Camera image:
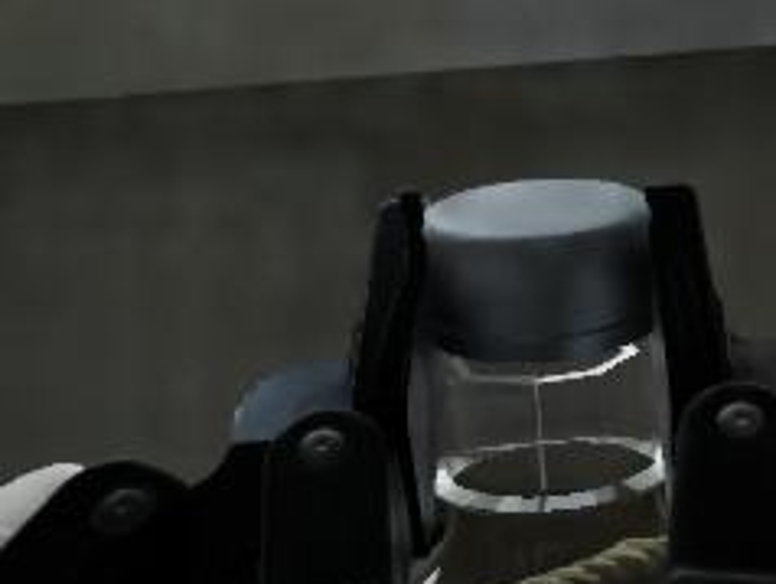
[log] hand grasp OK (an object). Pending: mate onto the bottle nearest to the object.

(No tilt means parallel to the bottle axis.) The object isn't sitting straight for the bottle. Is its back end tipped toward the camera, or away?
Toward
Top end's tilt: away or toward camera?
toward
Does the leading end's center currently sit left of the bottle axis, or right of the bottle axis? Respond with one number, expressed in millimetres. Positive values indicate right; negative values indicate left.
0.3
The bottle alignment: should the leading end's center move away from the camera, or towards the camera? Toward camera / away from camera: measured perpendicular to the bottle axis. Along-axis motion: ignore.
Away
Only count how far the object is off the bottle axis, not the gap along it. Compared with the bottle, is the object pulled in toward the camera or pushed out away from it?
Pulled in
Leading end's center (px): (543, 321)
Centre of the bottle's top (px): (543, 355)
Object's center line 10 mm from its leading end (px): (538, 239)
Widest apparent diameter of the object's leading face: 239 px
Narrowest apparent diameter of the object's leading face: 80 px
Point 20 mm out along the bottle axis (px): (529, 191)
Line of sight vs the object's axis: 71 degrees
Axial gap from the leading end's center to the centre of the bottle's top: 5.0 mm
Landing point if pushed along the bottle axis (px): (546, 363)
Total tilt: 5 degrees
